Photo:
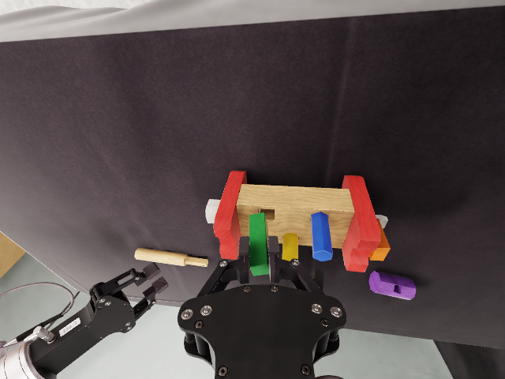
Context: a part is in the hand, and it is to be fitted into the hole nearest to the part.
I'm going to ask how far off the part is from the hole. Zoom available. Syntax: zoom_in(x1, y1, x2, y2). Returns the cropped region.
zoom_in(210, 180, 310, 280)
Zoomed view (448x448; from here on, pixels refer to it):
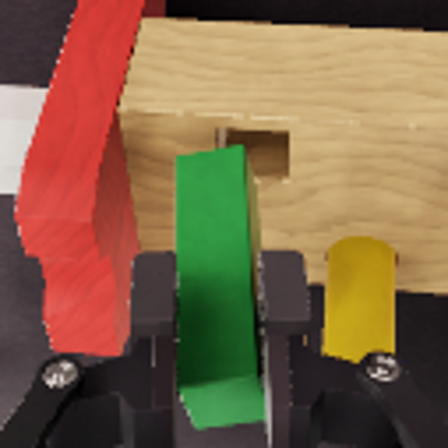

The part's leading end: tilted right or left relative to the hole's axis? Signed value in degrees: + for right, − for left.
-8.9

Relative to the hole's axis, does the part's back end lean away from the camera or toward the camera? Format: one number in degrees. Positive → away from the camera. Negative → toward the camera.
-1.1

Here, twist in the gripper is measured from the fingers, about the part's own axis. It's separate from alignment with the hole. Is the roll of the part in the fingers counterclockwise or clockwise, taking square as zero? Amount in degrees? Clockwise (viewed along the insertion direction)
counterclockwise, 12.7°

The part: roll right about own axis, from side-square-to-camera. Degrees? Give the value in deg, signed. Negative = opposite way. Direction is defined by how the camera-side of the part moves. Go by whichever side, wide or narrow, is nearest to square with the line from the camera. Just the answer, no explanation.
-10.8

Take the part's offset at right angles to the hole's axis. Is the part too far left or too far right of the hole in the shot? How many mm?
Left, 7.3 mm

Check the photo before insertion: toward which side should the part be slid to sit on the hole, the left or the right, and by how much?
The right, 7.3 mm

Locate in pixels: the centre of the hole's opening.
[253, 155]

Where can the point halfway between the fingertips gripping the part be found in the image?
[217, 290]

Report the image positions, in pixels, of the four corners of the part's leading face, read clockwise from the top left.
[173, 152], [244, 141], [257, 186], [190, 197]

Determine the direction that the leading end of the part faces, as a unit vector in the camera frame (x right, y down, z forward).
[-0.01, -0.67, 0.74]

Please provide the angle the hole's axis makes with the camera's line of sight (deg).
48.9°

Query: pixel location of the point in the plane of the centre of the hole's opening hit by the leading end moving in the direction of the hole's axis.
[220, 147]

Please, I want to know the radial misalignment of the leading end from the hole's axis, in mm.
7.4 mm
